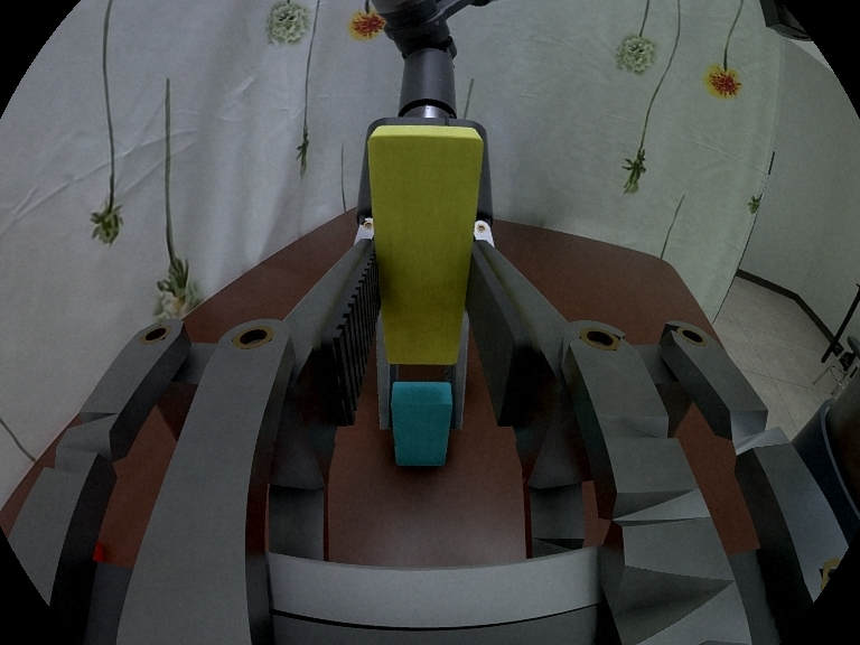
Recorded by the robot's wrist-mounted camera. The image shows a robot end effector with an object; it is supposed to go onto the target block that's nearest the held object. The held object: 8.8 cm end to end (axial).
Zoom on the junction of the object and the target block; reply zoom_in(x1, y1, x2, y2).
zoom_in(210, 40, 590, 420)
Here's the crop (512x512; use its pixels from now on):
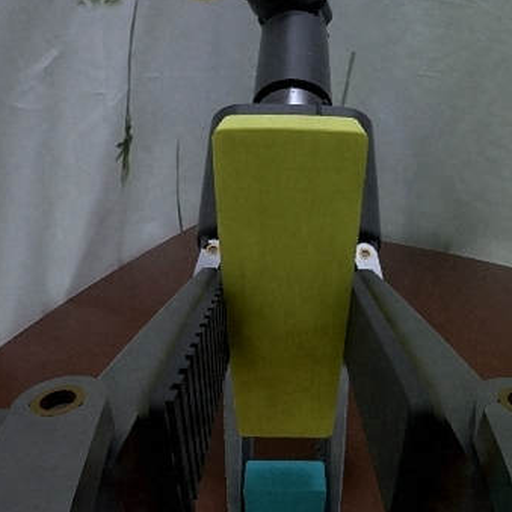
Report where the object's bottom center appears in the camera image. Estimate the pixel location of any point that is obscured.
(285, 421)
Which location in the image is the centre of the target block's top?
(284, 474)
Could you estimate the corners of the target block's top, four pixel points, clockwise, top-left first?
(246, 459), (323, 459), (326, 490), (243, 489)
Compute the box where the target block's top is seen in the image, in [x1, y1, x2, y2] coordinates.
[243, 459, 326, 490]
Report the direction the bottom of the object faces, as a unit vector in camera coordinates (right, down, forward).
[-0.03, 0.70, 0.71]
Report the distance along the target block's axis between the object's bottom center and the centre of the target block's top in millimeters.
25.7 mm
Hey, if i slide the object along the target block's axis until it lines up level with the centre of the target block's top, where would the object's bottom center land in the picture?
(284, 476)
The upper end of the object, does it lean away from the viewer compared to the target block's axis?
no
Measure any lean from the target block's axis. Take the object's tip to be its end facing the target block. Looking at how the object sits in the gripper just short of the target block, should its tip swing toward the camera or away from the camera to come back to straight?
Its tip should swing 9° toward the camera.
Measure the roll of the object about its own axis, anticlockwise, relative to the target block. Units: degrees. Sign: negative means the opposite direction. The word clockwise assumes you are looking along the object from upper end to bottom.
-1
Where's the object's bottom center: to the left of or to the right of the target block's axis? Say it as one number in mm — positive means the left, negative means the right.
+0.3
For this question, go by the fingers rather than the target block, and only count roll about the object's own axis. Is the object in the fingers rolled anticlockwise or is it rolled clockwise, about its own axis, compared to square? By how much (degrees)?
clockwise, 1 degree
